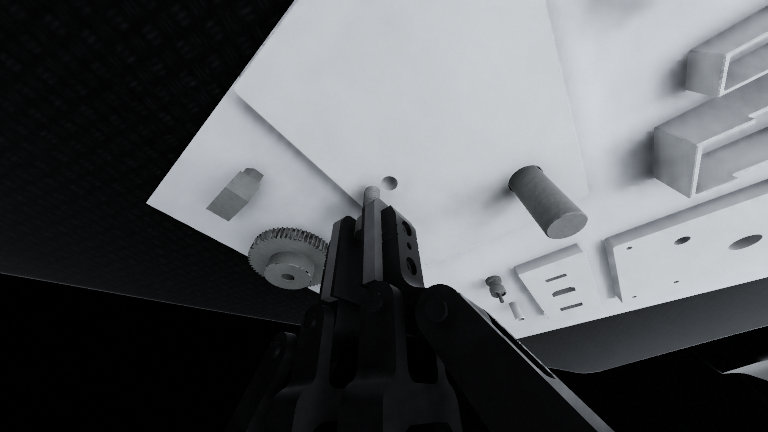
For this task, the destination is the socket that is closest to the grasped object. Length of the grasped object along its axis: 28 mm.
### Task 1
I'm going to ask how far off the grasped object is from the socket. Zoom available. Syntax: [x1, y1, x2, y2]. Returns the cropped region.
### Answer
[320, 140, 420, 240]
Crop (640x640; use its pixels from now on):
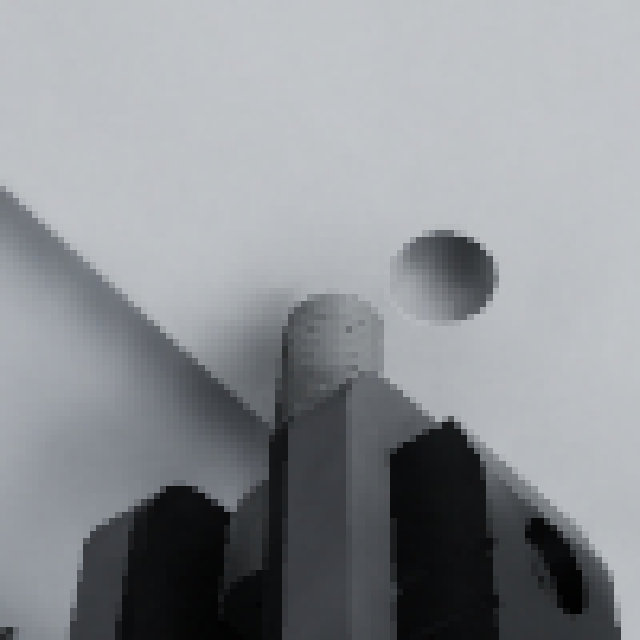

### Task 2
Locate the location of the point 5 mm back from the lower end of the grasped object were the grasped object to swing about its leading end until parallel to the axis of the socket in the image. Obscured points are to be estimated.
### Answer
(332, 365)

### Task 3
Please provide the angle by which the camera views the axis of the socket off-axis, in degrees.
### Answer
34 degrees

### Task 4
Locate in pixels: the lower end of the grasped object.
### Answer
(334, 328)

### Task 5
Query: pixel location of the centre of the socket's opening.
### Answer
(441, 280)

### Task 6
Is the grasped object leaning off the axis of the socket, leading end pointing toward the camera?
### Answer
yes

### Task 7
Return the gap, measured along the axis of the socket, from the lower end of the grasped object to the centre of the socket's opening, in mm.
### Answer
5.5 mm

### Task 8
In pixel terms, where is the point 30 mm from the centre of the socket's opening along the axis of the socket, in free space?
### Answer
(454, 529)

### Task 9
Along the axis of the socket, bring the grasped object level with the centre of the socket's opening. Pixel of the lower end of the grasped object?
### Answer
(336, 290)
